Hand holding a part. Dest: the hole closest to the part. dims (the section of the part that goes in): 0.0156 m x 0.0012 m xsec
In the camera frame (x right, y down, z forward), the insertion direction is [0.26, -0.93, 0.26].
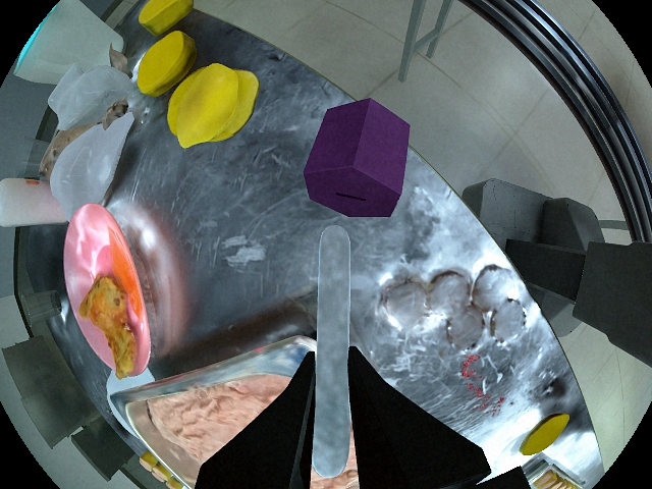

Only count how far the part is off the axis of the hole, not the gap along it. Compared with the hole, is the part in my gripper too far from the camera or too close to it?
It's too far from the camera.
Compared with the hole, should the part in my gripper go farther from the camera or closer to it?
It should go closer to the camera.
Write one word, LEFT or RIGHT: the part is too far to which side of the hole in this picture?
LEFT
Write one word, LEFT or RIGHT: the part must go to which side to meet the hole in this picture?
RIGHT
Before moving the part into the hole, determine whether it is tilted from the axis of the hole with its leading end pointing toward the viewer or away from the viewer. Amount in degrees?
away, 3°
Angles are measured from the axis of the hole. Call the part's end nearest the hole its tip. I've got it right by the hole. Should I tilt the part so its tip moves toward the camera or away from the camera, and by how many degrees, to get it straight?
Tip toward the camera, 3°
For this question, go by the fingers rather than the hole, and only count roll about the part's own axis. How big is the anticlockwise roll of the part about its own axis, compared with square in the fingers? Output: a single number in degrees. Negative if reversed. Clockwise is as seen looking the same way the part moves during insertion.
2
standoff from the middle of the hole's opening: 17 mm
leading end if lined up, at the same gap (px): (343, 225)
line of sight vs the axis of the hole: 63°
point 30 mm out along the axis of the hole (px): (337, 249)
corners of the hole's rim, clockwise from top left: (334, 192), (366, 199), (365, 201), (335, 194)
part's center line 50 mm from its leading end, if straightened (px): (309, 320)
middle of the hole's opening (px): (350, 196)
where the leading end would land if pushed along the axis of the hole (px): (342, 197)
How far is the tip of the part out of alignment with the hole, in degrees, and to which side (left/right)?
13 degrees, left
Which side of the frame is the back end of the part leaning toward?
Right
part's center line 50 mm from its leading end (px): (333, 323)
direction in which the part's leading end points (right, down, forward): [0.03, -0.95, 0.31]
